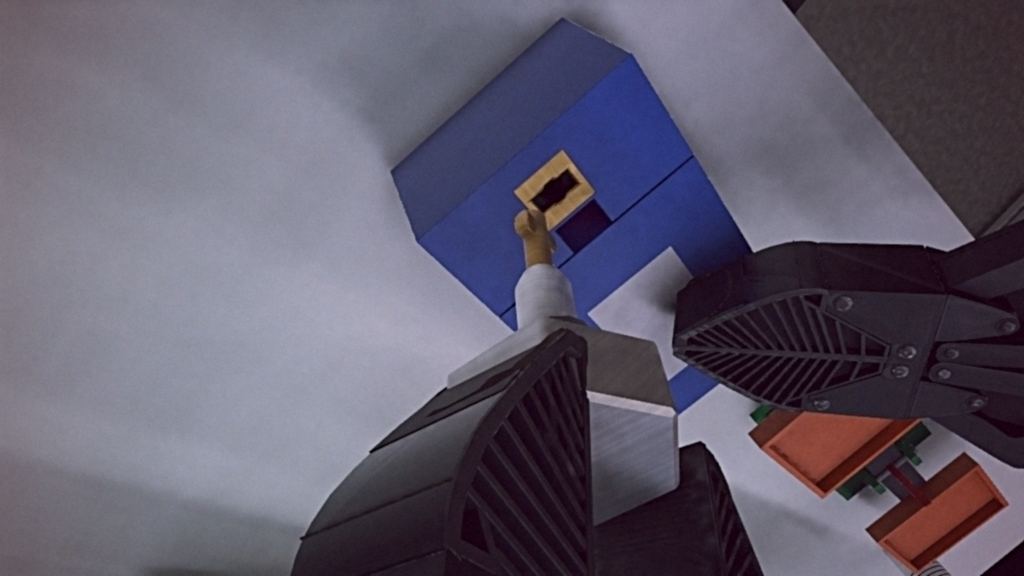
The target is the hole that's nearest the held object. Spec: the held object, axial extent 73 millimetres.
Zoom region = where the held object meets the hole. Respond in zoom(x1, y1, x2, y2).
zoom(400, 80, 660, 340)
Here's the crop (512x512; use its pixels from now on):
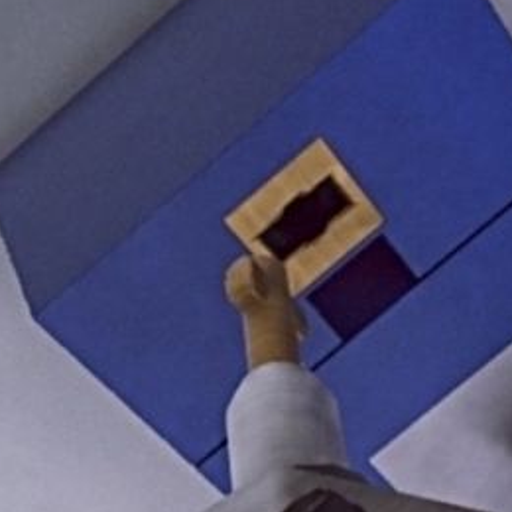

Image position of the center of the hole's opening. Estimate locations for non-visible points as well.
[306, 220]

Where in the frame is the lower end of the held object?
[261, 262]

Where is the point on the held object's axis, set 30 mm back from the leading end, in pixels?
[283, 422]

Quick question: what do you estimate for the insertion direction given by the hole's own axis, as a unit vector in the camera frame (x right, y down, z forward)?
[-0.29, -0.52, 0.81]

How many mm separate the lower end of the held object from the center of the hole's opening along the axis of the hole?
22.7 mm

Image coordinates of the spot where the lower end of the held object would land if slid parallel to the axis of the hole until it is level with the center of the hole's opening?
[209, 192]

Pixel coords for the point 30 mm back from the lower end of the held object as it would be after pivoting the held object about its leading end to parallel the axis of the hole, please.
[350, 383]

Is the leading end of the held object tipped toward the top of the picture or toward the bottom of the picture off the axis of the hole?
Up

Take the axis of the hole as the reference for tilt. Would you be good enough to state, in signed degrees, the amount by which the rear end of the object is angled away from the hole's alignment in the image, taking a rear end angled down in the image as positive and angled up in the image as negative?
+8°

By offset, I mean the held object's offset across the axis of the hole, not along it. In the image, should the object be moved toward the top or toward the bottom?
Bottom

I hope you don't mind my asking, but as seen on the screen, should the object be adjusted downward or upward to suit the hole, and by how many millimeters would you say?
Downward, 6.1 mm

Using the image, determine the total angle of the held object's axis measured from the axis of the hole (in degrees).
16 degrees
